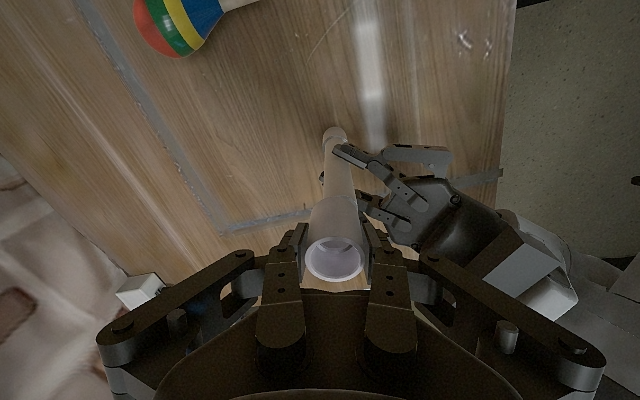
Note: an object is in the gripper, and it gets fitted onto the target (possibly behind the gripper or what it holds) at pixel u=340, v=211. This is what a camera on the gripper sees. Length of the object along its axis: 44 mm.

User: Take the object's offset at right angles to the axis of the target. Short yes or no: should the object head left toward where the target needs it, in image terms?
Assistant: No
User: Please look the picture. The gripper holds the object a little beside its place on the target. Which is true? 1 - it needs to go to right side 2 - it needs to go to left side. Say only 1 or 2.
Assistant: 1
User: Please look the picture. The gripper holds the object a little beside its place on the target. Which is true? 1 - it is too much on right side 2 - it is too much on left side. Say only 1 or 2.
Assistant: 2
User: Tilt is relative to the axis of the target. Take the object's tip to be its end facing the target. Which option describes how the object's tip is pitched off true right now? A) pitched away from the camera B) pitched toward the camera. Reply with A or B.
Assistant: A
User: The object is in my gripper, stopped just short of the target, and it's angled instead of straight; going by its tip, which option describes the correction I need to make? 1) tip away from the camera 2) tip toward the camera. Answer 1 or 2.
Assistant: 2
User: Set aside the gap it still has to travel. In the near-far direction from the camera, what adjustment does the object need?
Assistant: Move it farther from the camera.
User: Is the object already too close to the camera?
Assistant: Yes
